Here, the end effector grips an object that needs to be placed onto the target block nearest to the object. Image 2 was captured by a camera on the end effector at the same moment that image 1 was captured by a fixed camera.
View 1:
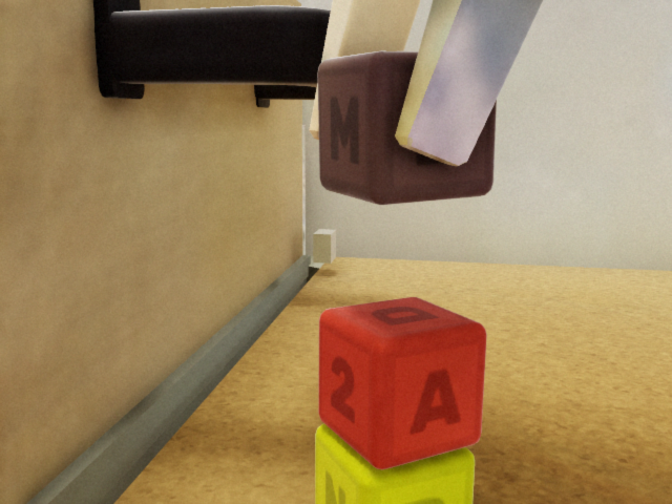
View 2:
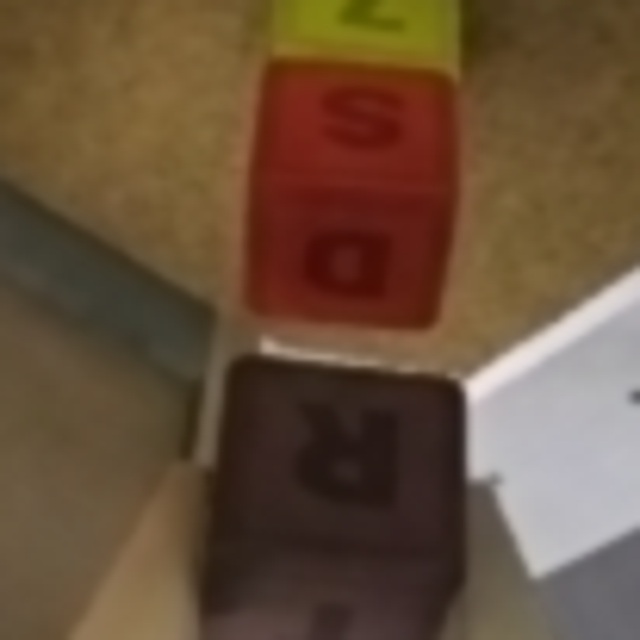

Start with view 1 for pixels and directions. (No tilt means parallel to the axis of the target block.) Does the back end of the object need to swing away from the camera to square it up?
Yes
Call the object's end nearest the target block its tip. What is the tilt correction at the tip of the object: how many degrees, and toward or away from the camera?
1.6° toward the camera
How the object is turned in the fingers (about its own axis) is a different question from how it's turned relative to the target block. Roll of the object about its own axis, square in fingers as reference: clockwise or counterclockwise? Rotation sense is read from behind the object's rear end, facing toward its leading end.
clockwise
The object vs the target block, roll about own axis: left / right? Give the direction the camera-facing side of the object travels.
left
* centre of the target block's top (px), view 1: (400, 314)
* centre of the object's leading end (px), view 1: (402, 193)
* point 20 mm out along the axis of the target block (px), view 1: (402, 241)
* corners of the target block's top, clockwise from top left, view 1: (319, 307), (415, 294), (487, 323), (381, 341)
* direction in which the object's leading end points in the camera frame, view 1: [0.01, 0.97, 0.22]
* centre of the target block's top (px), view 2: (346, 265)
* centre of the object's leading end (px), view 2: (334, 424)
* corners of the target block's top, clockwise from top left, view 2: (251, 185), (457, 203), (432, 338), (246, 322)
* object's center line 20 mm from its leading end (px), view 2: (327, 540)
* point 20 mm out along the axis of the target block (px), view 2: (340, 359)
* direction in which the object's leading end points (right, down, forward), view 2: [0.11, -0.76, 0.64]
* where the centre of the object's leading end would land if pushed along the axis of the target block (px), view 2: (345, 266)
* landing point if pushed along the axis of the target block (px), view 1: (399, 314)
